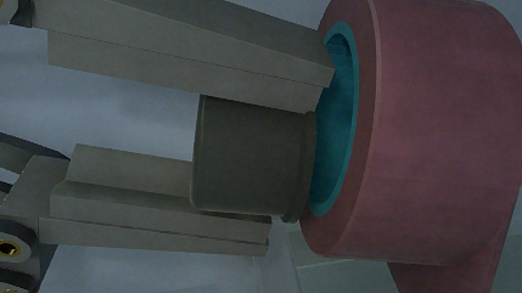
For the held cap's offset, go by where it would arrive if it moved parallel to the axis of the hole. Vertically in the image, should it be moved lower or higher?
Higher
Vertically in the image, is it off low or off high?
Low
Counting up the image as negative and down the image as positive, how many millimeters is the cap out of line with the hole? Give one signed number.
+8 mm
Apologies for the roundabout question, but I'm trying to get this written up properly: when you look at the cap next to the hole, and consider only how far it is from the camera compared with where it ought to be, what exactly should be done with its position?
Move it closer to the camera
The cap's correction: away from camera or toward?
Toward the camera.
